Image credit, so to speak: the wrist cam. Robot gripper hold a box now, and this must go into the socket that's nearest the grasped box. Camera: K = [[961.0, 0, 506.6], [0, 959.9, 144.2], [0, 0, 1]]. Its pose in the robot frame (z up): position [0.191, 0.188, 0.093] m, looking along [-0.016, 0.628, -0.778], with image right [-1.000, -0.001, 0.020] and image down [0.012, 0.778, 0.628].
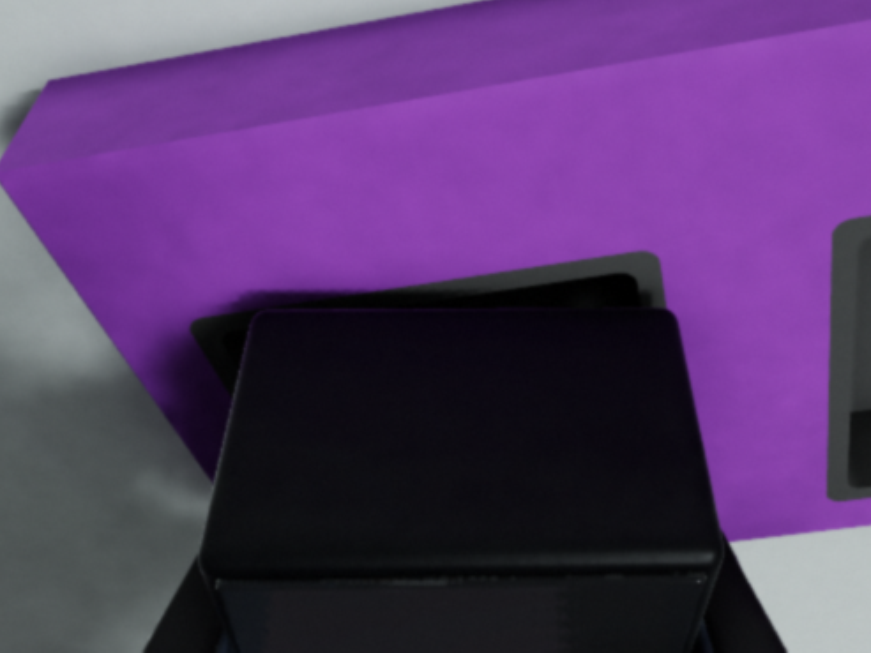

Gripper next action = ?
Roll the box 12° counterclockwise, as seen from its rear end. Move the box 4.1 mm farther from the camera. Then push it straight in.

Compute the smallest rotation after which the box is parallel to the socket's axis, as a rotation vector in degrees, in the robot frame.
[1, 0, 0]

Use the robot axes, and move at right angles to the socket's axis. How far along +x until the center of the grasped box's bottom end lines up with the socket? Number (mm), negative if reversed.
-0.2

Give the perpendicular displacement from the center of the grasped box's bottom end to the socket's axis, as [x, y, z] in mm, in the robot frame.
[-0.2, 4.1, 0.0]

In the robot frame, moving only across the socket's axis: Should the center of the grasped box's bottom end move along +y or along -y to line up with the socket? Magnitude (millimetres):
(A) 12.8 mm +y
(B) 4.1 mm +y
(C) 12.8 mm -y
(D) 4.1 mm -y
B

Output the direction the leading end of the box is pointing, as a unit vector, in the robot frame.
[0.00, -0.03, -1.00]
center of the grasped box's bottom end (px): (467, 428)
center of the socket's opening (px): (469, 431)
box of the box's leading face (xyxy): [251, 300, 677, 527]
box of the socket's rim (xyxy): [216, 270, 675, 551]
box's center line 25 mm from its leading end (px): (465, 627)
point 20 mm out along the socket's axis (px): (468, 577)
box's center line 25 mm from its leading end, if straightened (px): (464, 624)
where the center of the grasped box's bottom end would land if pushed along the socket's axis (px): (467, 413)
